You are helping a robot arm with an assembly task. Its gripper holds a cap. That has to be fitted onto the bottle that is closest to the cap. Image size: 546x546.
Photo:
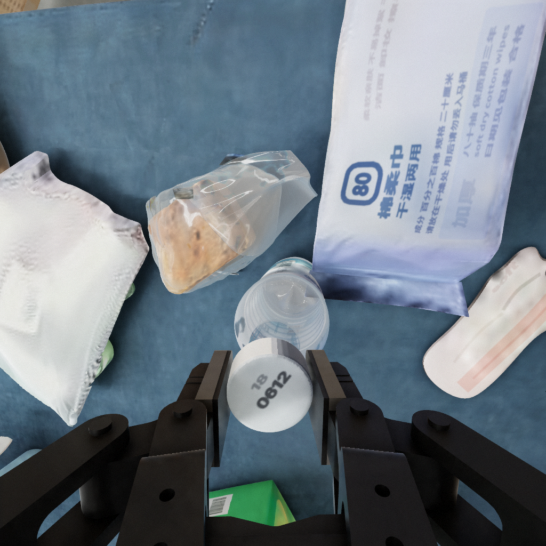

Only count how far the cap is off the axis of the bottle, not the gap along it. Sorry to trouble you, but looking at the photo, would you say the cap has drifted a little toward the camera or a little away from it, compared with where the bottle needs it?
toward
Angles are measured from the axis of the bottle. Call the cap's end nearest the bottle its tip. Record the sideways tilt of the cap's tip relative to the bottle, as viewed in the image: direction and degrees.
Left, 9°
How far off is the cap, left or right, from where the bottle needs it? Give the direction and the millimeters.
1.5 mm right
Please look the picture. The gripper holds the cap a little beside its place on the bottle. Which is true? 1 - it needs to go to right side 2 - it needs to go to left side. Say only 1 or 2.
2
